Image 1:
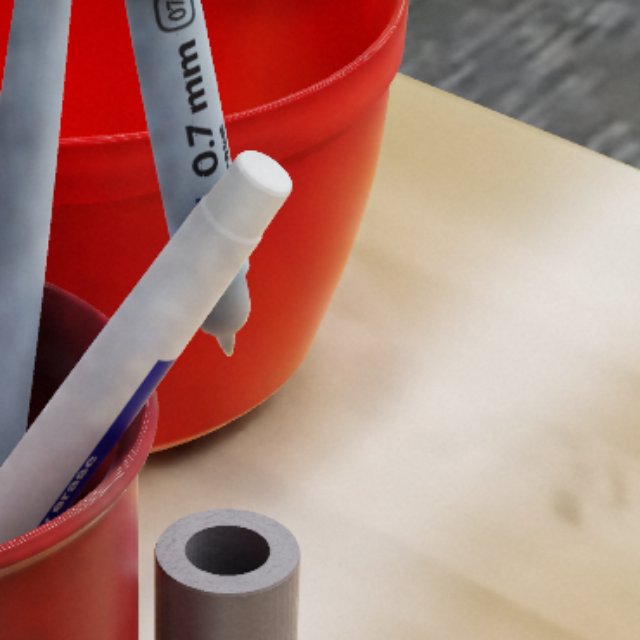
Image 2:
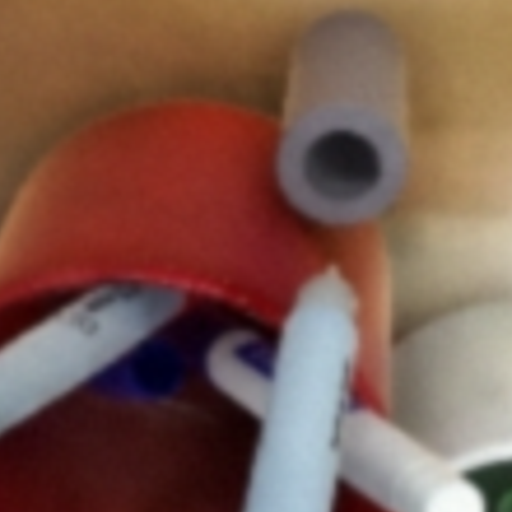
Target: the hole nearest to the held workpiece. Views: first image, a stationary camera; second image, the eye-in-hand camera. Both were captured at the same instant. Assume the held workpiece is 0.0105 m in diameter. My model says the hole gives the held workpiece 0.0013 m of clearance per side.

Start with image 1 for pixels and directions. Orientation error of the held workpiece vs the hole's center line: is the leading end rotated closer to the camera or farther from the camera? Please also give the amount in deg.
Farther, 4°

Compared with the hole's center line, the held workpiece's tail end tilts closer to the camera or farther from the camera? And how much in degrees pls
Closer, 4°

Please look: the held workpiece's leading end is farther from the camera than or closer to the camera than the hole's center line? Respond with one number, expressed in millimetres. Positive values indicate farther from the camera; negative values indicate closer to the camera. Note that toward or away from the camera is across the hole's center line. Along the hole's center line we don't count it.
0
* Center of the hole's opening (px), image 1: [227, 550]
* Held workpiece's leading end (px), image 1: [229, 354]
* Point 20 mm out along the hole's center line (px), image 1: [229, 441]
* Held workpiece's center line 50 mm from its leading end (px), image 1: [173, 57]
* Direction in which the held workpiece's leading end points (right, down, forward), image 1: [0.15, 0.81, 0.57]
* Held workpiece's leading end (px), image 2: [333, 268]
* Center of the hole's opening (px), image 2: [341, 166]
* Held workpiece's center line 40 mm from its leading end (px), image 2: [296, 463]
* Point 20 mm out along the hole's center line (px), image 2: [338, 220]
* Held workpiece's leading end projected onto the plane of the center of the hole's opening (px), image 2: [340, 167]
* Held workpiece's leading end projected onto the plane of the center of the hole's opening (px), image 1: [225, 549]

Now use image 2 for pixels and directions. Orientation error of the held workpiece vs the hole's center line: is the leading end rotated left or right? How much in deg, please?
Right, 4°

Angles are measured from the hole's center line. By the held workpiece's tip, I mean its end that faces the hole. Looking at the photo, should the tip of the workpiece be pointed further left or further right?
It should be pointed further left.

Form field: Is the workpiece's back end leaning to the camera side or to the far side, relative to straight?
The back end leans 9° to the far side.

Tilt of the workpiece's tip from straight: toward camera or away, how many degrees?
Toward, 9°
